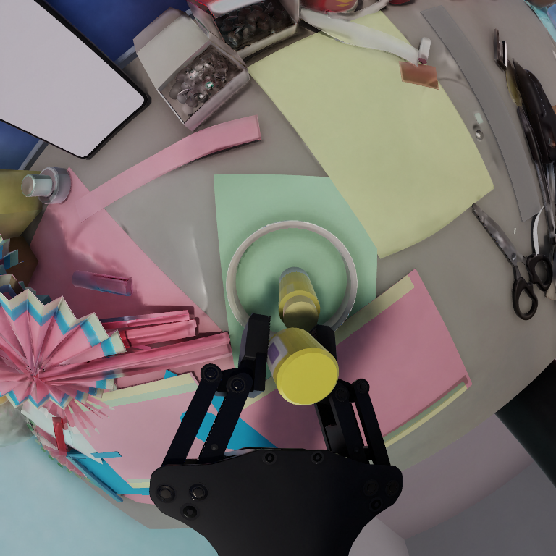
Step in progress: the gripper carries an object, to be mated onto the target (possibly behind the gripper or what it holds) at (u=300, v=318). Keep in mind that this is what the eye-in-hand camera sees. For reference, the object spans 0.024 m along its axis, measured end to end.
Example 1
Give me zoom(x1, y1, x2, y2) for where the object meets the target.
zoom(200, 260, 360, 420)
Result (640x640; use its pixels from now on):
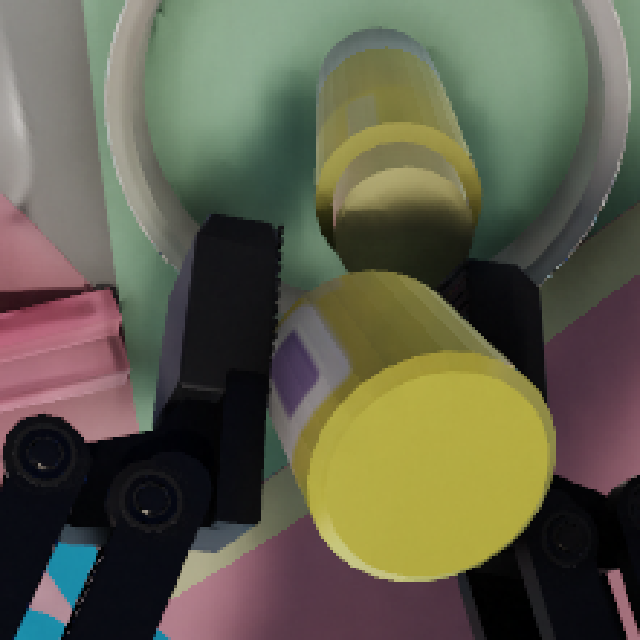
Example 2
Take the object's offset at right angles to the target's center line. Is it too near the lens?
No
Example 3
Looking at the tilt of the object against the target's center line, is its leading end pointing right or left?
Left
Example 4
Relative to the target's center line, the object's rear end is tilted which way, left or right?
Right
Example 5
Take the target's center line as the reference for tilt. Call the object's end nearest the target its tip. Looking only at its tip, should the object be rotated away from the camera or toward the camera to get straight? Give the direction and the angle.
Toward the camera, 6.9°
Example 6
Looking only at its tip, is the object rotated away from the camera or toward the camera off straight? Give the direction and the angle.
Away from the camera, 6.9°
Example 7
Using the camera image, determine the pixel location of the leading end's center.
(365, 371)
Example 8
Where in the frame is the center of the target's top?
(404, 233)
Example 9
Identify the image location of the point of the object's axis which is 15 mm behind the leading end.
(408, 433)
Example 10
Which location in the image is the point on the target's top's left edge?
(333, 242)
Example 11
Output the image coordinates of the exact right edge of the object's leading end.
(465, 349)
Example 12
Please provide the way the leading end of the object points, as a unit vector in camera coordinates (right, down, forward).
[-0.20, -0.10, 0.97]
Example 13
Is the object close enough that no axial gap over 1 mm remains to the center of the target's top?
No
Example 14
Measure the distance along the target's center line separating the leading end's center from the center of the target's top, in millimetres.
22
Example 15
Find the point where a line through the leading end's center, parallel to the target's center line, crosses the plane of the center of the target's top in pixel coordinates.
(359, 276)
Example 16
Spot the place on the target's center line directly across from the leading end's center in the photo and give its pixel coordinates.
(419, 322)
